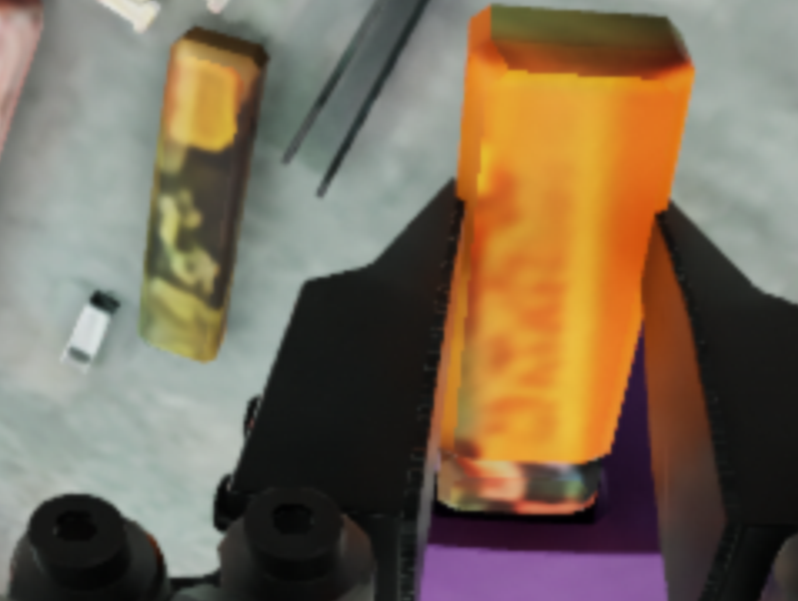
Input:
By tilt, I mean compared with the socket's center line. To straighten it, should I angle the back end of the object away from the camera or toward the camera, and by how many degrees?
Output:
Away from the camera, 10 degrees
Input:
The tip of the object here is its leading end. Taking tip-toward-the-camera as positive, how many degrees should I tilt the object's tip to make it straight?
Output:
10 degrees
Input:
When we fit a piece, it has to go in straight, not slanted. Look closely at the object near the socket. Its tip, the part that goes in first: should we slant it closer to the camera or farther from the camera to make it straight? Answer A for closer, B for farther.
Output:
A
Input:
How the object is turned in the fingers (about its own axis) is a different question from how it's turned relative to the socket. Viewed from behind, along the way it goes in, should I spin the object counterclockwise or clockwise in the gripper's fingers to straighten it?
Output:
clockwise
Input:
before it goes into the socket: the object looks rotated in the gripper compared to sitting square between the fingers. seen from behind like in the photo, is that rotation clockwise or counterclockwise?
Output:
counterclockwise
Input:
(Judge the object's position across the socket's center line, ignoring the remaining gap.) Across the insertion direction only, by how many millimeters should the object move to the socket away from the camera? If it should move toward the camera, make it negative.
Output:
+2.4 mm
